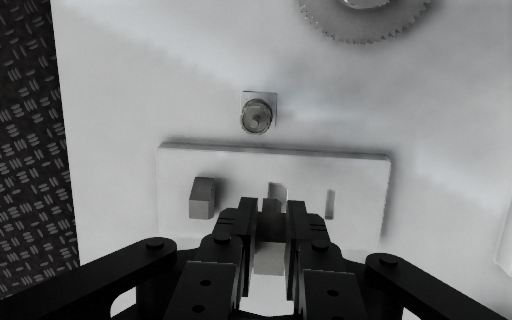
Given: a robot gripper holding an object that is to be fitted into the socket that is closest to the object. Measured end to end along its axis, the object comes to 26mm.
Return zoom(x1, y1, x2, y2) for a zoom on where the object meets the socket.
zoom(160, 140, 340, 320)
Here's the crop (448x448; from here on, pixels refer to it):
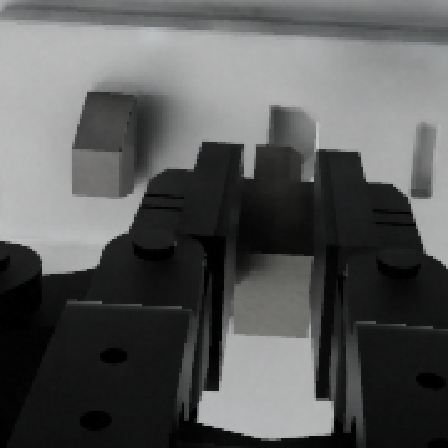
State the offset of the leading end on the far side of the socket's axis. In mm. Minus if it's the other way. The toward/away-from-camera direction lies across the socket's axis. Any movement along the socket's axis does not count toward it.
-5
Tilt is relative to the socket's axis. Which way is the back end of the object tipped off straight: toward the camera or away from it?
The back end is tipped away from the camera.
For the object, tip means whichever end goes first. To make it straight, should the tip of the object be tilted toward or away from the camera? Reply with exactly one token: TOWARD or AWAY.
AWAY
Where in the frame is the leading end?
(278,179)
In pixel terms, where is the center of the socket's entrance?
(292,149)
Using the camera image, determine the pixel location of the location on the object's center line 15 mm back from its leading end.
(274,244)
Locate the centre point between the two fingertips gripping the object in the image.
(276,221)
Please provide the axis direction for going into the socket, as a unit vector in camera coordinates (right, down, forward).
[0.07, -0.31, 0.95]
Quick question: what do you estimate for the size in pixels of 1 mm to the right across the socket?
4.9
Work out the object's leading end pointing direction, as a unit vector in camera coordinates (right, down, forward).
[0.07, -0.63, 0.78]
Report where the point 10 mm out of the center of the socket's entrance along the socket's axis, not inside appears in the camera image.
(291,170)
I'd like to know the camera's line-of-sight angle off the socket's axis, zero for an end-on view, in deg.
23.8
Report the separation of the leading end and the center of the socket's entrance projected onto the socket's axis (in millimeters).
25
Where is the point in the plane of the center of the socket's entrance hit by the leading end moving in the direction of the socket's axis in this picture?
(281,124)
